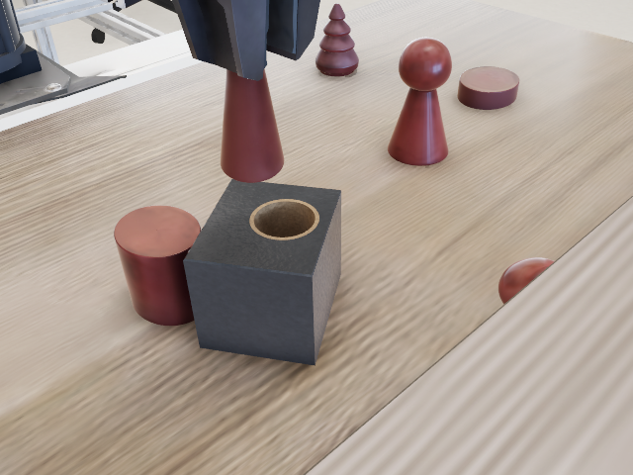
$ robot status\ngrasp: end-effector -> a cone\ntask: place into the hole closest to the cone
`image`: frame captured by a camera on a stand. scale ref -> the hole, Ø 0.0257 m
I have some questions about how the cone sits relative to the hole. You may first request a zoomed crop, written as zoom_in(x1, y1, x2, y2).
zoom_in(110, 50, 430, 370)
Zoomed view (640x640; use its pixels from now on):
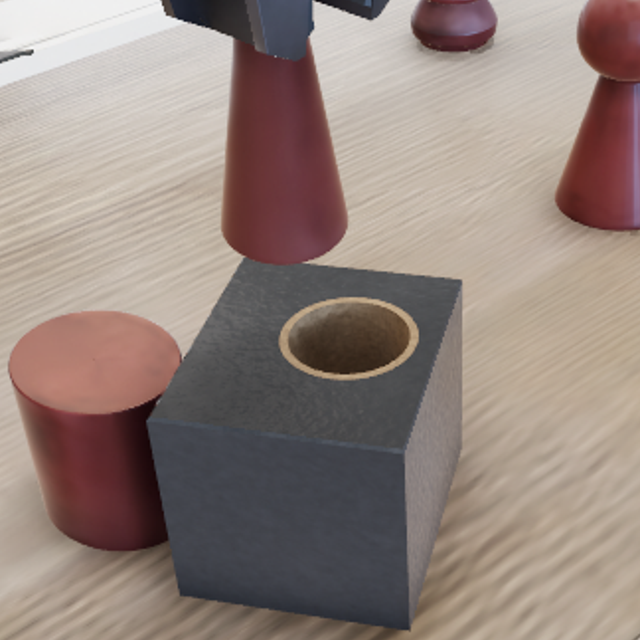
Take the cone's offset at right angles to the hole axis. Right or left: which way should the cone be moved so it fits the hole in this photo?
right
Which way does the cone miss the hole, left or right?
left
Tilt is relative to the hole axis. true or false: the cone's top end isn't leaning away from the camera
true
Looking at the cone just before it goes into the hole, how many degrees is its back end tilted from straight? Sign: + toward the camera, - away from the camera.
+10°
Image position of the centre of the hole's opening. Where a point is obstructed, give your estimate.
[348, 336]
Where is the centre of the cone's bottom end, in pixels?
[284, 222]
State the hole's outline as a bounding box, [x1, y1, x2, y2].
[287, 301, 410, 374]
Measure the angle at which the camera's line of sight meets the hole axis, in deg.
54°
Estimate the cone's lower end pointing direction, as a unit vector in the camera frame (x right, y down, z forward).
[-0.02, 0.67, 0.74]
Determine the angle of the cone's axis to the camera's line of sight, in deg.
49°
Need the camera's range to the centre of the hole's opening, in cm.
26.8 cm
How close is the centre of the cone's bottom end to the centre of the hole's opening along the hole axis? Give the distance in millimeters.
28.6 mm
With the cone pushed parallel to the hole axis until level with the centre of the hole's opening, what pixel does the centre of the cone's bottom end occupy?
[296, 341]
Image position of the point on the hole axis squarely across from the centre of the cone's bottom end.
[341, 217]
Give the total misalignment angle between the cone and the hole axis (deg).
10°
